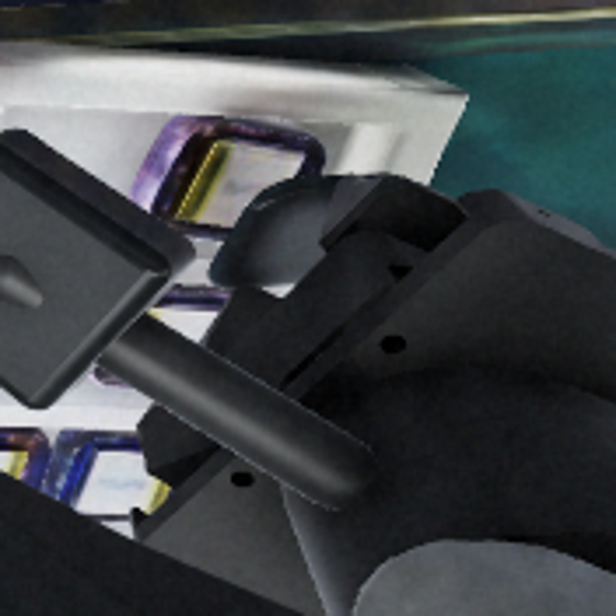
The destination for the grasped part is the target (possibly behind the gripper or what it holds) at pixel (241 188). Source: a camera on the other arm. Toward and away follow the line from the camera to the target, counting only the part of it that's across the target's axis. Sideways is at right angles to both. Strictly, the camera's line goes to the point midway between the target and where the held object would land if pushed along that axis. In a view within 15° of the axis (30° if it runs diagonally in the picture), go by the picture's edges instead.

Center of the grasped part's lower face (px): (302,230)
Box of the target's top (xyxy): [174, 139, 310, 234]
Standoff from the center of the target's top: 27 mm
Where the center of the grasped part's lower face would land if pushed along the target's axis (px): (232,183)

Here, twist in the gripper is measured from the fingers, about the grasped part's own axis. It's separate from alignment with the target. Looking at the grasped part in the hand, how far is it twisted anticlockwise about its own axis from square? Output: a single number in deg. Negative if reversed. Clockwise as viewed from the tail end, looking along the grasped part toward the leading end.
16

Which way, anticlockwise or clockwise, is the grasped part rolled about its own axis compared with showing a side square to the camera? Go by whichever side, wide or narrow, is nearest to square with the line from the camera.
Anticlockwise

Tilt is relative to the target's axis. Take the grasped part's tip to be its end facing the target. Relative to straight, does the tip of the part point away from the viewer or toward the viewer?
toward

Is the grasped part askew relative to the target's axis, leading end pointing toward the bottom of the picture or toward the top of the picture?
Up

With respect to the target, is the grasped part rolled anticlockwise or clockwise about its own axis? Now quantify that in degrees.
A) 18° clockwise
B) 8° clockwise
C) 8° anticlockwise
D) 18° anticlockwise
C

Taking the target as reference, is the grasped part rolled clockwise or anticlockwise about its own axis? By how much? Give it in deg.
8° anticlockwise

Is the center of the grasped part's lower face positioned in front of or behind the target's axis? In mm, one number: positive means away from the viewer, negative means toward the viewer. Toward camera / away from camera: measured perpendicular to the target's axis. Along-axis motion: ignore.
-3

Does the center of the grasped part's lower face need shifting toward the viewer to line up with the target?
No
